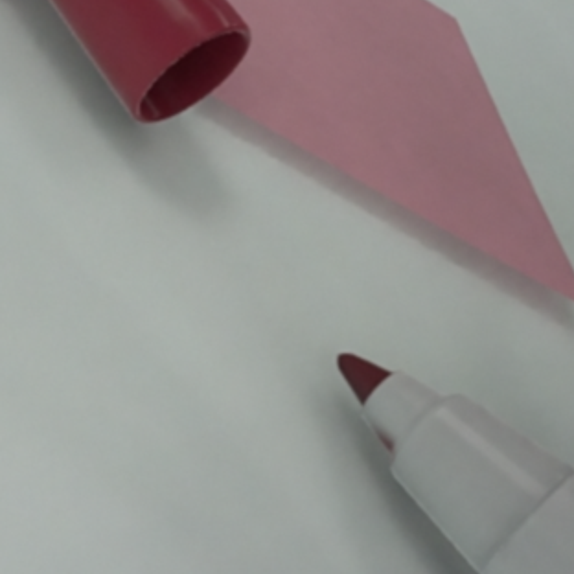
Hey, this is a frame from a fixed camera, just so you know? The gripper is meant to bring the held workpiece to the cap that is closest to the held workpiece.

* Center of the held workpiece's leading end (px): (336, 353)
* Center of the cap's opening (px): (193, 77)
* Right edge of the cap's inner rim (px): (245, 37)
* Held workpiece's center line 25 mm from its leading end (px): (534, 527)
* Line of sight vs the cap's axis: 70°
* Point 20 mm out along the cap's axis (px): (306, 223)
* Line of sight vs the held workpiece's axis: 72°
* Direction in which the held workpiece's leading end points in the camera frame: [-0.64, -0.59, 0.49]
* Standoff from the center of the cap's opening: 32.2 mm
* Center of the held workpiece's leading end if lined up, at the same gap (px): (379, 318)
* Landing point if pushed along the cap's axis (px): (157, 114)

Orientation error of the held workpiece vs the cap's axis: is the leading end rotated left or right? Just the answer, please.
Left

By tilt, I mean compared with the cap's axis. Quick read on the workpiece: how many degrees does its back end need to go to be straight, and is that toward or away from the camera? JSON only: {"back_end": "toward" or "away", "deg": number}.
{"back_end": "away", "deg": 10}

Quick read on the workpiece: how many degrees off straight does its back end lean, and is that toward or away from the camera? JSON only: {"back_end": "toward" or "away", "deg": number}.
{"back_end": "toward", "deg": 10}

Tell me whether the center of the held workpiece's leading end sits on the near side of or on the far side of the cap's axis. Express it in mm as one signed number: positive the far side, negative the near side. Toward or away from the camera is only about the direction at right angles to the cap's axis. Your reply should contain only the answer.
2.3

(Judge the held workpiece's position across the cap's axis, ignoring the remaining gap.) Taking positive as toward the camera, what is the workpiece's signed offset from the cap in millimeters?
-2.3 mm
